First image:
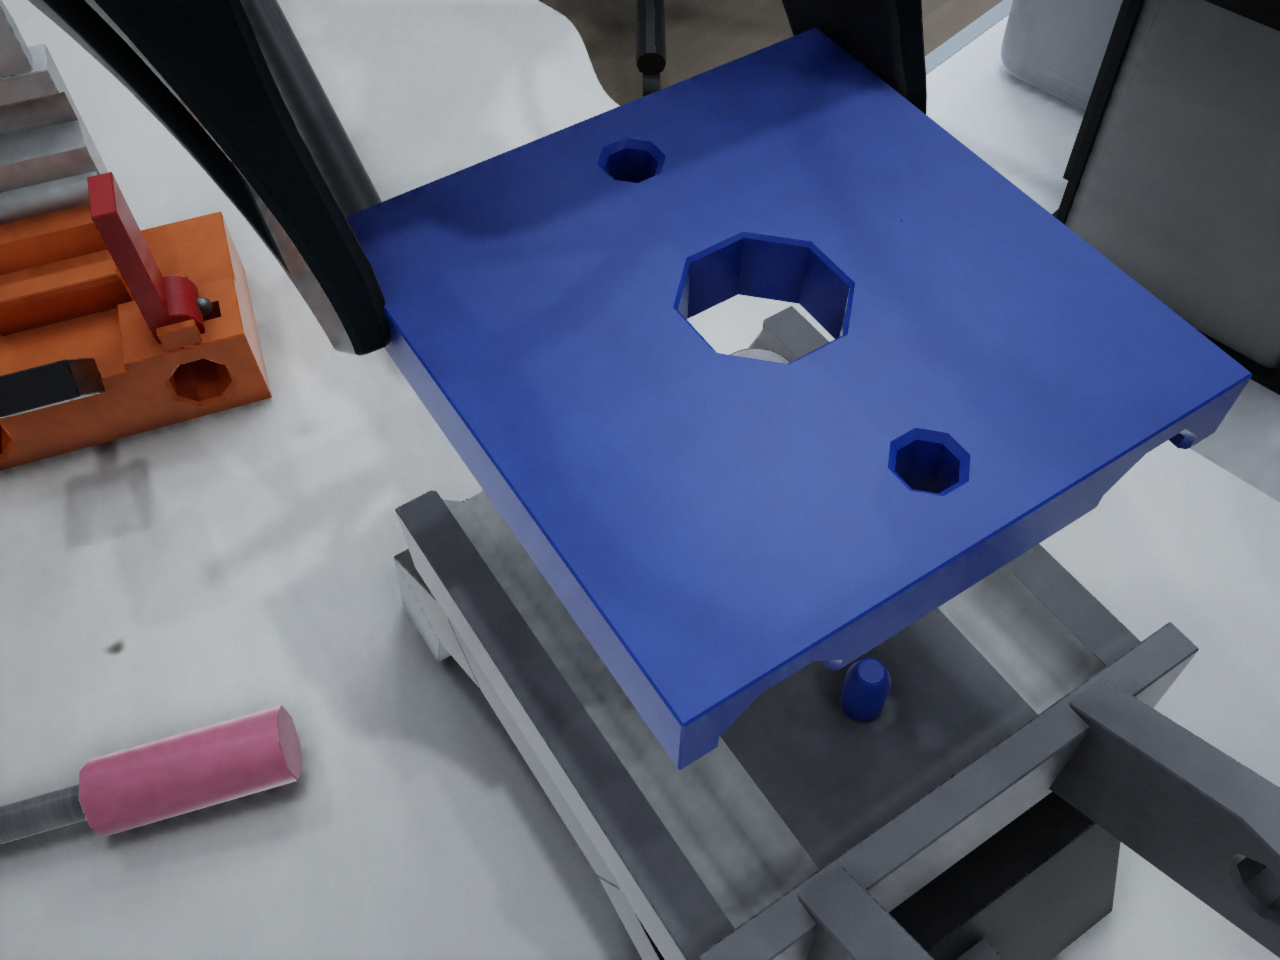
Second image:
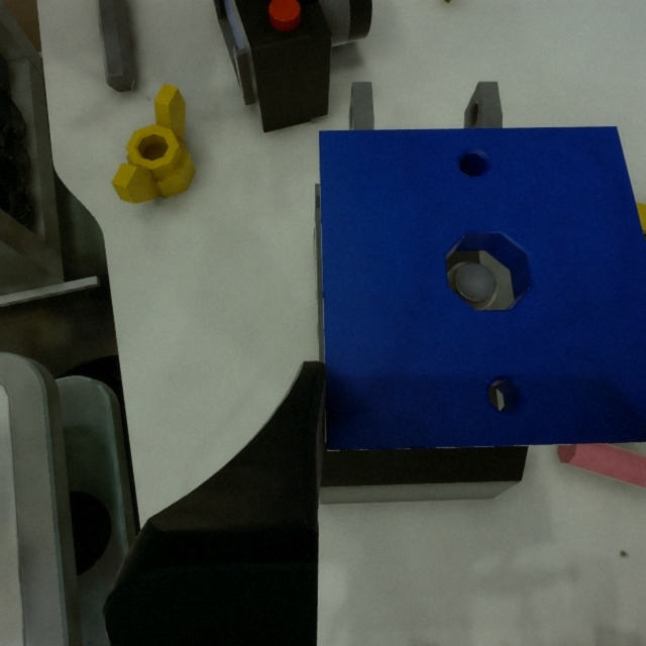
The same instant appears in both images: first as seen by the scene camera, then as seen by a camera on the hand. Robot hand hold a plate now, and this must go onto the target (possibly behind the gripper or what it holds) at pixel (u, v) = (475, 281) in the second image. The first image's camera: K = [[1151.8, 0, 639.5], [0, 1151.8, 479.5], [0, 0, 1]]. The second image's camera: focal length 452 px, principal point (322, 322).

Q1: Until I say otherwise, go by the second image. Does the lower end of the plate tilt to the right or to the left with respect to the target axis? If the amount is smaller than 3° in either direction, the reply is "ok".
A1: ok
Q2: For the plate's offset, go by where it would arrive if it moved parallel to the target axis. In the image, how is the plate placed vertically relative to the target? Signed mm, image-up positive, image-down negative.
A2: -2.3 mm
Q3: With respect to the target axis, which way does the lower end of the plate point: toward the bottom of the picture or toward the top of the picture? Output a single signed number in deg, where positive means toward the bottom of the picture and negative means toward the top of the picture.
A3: 1
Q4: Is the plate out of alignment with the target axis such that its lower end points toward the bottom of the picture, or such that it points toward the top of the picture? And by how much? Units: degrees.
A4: 1° down
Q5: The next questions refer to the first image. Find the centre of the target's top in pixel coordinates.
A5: (757, 378)
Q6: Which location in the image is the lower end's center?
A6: (757, 356)
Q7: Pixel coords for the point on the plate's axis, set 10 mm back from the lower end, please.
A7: (763, 307)
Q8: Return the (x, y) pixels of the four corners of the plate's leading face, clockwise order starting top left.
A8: (341, 286), (807, 89), (1215, 432), (679, 772)
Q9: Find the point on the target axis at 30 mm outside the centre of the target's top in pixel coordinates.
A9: (771, 215)
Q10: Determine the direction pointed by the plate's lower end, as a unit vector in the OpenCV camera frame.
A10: [0.00, 0.58, 0.81]
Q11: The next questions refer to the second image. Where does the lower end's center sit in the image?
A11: (473, 286)
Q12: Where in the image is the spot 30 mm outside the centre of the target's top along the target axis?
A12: (521, 236)
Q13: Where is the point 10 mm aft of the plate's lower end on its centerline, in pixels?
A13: (485, 273)
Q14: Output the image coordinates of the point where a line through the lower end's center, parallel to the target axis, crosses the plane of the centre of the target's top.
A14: (471, 288)
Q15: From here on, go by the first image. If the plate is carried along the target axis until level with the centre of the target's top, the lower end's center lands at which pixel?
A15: (756, 364)
